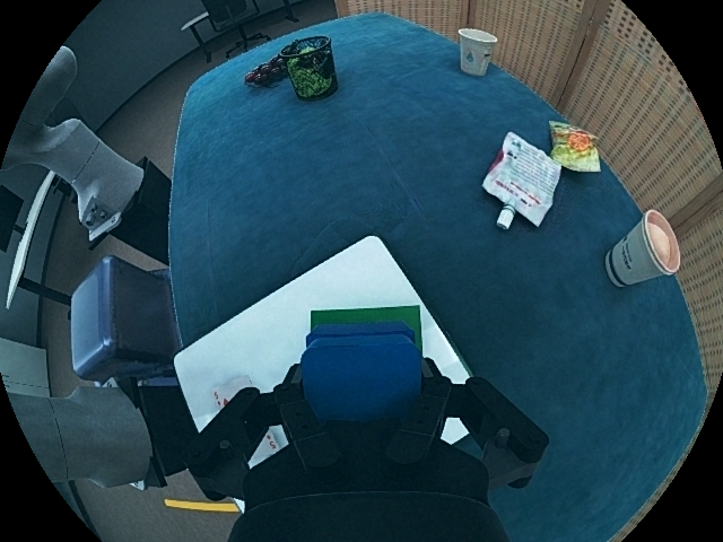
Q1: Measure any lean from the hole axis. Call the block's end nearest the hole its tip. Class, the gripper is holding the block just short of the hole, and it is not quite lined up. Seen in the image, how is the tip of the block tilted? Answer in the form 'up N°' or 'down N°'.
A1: up 17°

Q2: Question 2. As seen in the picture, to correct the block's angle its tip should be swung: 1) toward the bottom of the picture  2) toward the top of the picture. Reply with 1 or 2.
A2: 1

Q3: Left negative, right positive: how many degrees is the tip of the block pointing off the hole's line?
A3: -7°

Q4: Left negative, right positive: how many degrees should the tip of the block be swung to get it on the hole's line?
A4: 7°
